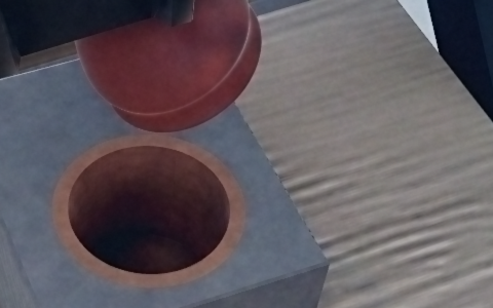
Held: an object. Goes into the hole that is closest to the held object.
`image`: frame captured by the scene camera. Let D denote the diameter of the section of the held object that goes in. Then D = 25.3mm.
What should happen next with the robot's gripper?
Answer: Tilt the object's back end 25° right and 11° to the far side, pivoting on its leading end. Move the object 3.6 mm left. Then slide it straight in.

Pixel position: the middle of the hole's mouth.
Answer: (149, 207)

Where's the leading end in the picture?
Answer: (183, 61)

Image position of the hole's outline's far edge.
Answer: (154, 146)

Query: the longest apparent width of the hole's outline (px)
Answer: 162 px

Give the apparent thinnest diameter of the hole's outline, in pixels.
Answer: 128 px

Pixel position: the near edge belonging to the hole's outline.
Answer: (143, 273)

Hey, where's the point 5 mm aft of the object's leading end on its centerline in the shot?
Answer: (170, 42)

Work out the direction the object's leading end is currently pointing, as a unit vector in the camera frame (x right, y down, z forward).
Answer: [0.41, 0.36, 0.84]

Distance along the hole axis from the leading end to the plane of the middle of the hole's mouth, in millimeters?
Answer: 35.8 mm

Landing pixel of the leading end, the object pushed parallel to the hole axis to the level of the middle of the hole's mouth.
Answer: (169, 211)
